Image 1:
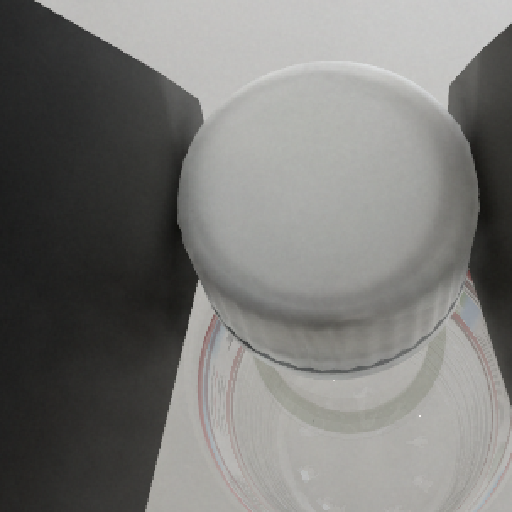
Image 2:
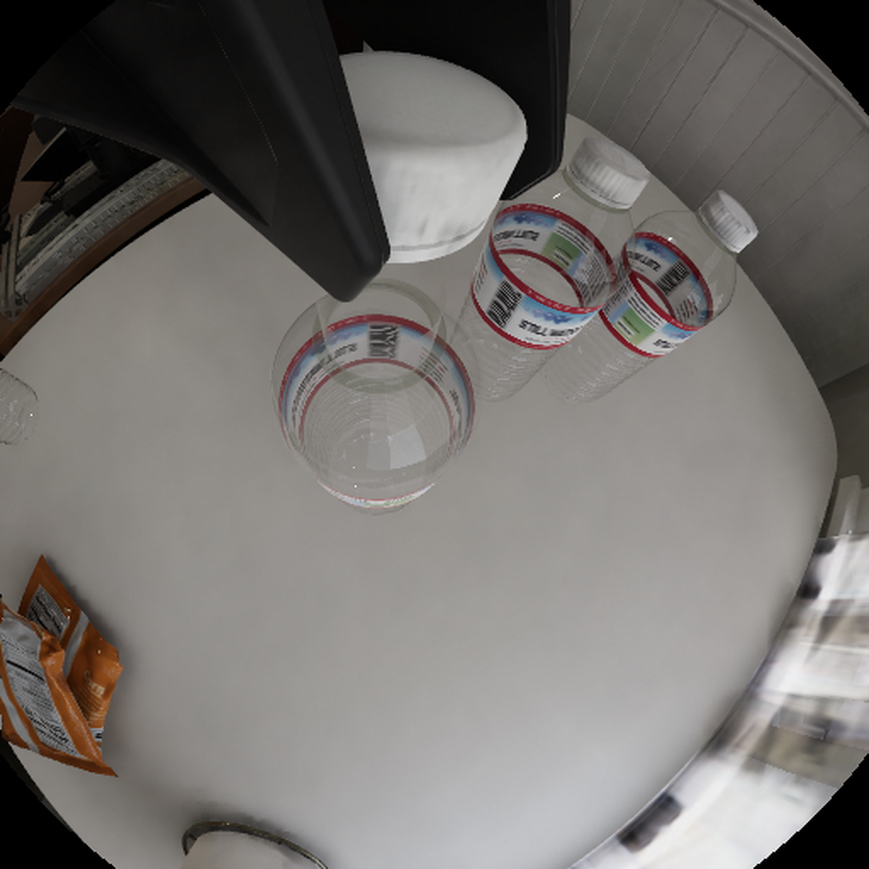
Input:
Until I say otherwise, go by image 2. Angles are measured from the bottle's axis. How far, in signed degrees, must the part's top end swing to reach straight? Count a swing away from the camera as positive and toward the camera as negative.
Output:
+5°
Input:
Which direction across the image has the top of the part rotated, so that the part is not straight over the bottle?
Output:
Right
